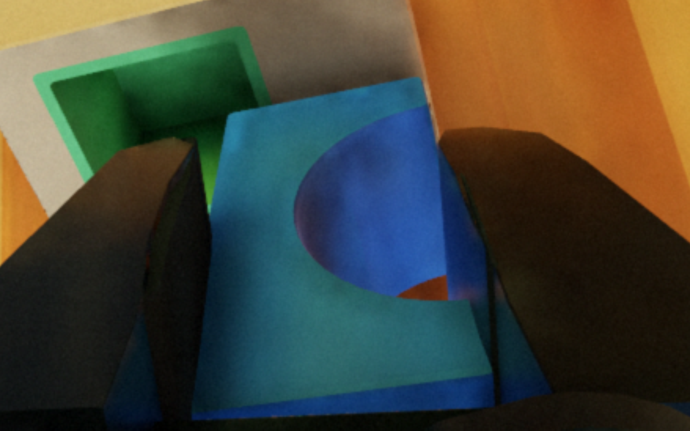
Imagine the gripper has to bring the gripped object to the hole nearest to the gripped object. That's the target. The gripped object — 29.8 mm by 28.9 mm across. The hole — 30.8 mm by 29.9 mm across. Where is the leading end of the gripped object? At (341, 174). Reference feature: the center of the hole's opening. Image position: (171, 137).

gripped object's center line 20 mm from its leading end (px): (346, 251)
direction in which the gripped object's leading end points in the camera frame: [0.09, -0.40, 0.91]
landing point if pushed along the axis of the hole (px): (340, 157)
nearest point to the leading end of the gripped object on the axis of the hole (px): (167, 154)
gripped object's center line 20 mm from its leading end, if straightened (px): (346, 268)

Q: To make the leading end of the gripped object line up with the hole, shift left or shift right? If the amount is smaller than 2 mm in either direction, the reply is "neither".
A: left

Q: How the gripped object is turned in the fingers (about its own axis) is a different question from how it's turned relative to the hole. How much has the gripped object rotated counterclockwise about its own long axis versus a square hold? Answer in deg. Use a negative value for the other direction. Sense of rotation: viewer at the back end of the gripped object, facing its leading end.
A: 7

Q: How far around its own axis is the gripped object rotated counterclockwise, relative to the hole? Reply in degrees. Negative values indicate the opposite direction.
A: -2

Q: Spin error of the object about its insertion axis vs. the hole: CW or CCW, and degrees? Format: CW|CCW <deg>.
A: CW 2

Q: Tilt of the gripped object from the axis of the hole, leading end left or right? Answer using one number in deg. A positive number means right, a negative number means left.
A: 1

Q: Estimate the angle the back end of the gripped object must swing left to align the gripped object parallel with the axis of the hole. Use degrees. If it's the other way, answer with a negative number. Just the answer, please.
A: -1

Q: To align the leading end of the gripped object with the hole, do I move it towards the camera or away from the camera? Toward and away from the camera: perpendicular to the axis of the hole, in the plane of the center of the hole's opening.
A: towards

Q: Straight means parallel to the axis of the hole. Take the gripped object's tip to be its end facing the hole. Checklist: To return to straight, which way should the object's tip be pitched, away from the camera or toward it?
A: The tip should be pitched 8° toward the camera.

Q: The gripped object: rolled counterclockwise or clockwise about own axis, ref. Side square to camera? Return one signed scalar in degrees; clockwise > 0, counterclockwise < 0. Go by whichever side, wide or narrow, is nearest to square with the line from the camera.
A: -9
